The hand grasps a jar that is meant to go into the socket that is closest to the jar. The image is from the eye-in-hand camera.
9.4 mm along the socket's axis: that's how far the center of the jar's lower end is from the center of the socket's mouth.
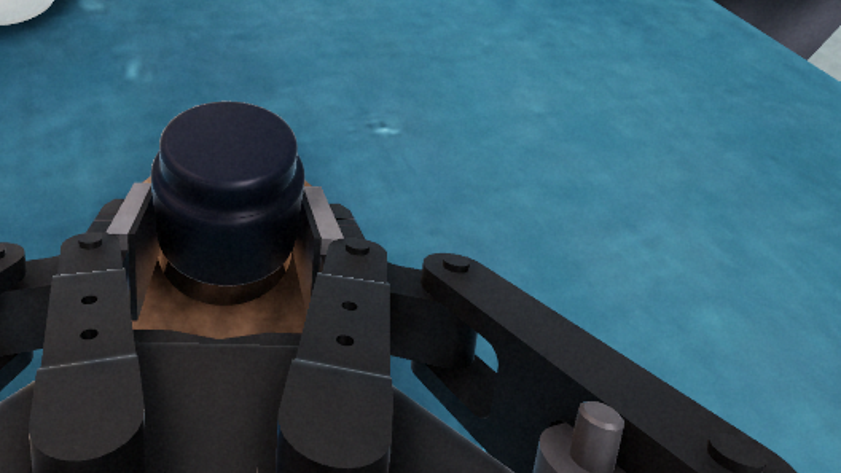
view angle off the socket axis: 33°
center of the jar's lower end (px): (226, 231)
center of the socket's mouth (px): (224, 243)

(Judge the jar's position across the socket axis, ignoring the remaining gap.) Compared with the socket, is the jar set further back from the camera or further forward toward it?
Further forward
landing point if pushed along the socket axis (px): (226, 249)

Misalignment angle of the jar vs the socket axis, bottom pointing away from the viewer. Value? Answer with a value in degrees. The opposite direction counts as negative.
-8

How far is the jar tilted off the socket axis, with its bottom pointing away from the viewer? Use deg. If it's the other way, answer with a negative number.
-8
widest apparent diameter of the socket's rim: 135 px
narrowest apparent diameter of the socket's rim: 115 px
